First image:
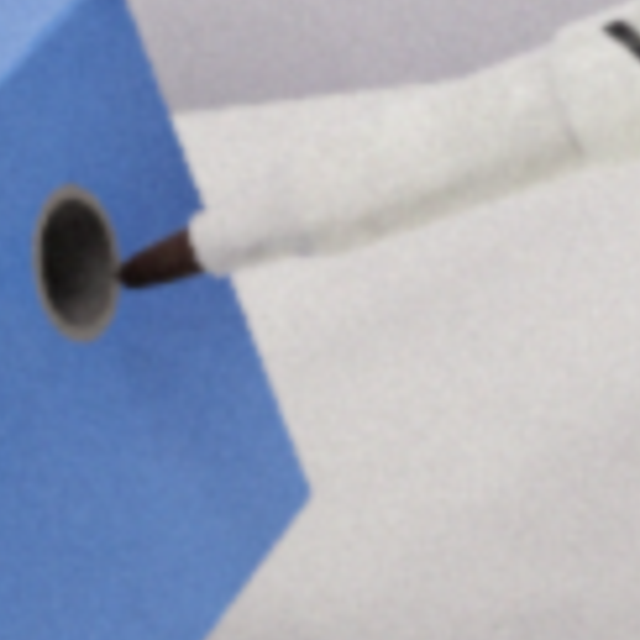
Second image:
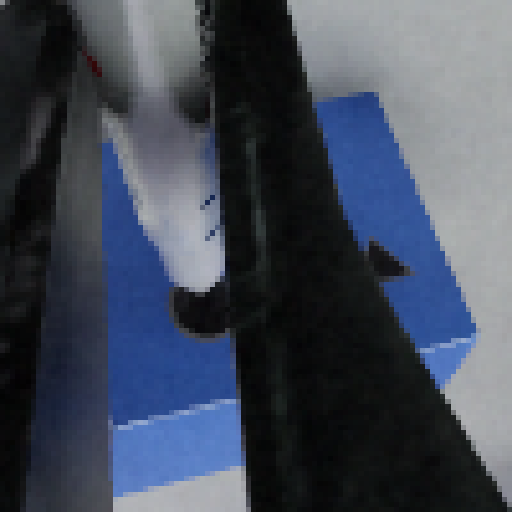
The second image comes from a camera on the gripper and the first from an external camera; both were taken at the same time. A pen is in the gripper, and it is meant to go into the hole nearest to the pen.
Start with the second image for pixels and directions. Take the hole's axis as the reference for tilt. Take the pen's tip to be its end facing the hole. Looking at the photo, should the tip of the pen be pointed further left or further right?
It should be pointed further left.
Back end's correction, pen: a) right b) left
a
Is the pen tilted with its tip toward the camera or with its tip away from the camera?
It's tilted 14.1° with its tip away from the camera.
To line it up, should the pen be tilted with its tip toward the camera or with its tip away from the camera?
Tilt it 14.1° with its tip toward the camera.
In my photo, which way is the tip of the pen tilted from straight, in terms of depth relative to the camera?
Away from the camera
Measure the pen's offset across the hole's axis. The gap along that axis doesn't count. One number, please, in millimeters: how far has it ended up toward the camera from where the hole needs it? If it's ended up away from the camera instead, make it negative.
-1.3 mm
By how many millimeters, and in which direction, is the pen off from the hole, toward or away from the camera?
1.3 mm away from the camera
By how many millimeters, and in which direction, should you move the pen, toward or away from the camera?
1.3 mm toward the camera
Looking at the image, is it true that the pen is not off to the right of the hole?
Yes
